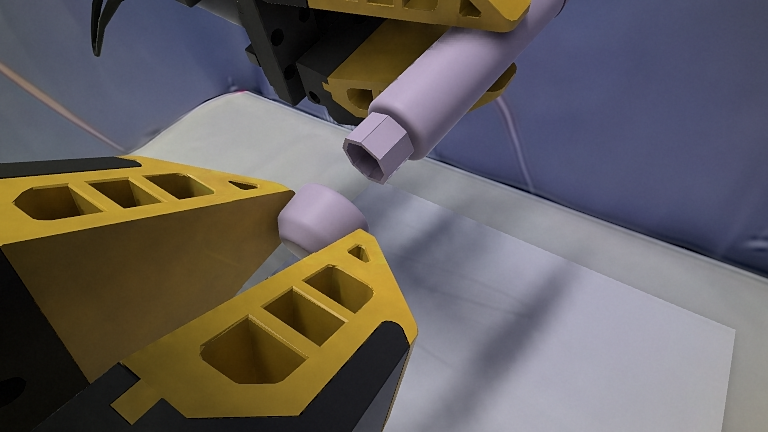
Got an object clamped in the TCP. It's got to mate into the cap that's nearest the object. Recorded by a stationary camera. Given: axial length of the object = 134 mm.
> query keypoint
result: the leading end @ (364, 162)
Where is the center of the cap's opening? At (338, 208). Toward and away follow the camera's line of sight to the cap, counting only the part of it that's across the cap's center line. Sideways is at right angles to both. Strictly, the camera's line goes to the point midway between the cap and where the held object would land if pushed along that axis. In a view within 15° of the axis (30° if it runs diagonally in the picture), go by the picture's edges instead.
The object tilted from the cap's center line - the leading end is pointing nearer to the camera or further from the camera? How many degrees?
Further, 4 degrees
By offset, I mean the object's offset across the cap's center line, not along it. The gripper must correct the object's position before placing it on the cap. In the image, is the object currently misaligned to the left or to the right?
To the left
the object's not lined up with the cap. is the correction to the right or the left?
to the right
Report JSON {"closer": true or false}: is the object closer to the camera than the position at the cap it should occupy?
{"closer": true}
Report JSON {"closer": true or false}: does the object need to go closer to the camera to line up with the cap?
{"closer": false}
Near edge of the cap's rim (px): (345, 198)
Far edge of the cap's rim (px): (331, 216)
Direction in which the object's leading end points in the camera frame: [-0.64, 0.70, -0.32]
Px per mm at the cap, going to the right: 3.8
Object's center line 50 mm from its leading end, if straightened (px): (451, 51)
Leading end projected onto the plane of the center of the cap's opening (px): (333, 201)
